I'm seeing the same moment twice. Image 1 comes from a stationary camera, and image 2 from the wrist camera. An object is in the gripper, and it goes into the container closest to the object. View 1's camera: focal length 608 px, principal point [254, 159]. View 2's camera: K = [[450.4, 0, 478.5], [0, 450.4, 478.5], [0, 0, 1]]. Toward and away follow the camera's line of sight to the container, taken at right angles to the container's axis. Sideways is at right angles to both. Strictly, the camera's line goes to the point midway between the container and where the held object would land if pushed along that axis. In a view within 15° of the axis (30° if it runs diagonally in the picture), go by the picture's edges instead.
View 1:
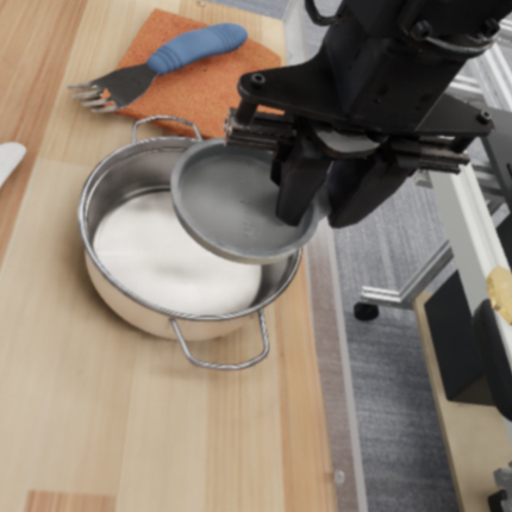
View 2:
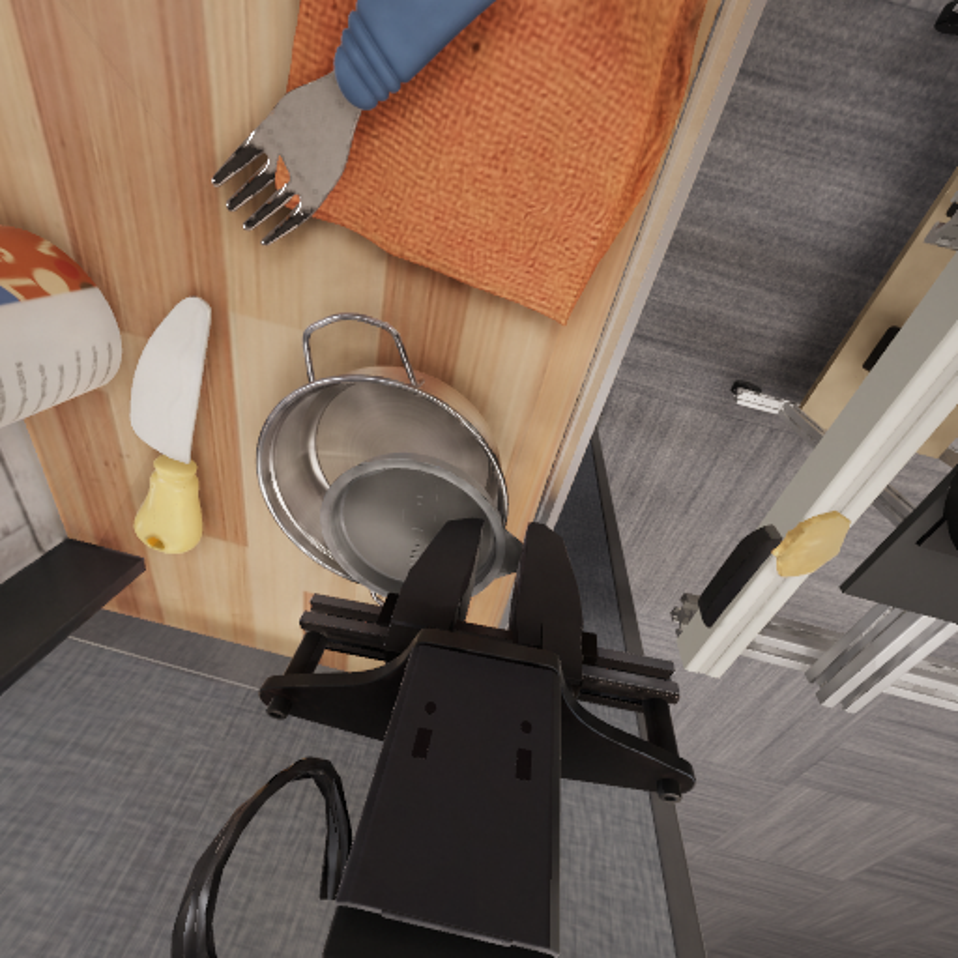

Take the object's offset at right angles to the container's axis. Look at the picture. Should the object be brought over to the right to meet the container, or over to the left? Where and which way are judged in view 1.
left
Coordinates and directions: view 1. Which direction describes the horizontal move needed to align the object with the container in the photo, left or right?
Left
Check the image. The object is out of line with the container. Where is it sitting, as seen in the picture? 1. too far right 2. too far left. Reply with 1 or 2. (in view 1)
1
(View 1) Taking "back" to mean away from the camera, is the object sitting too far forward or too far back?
too far back
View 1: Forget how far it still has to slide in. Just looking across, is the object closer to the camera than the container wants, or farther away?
farther away
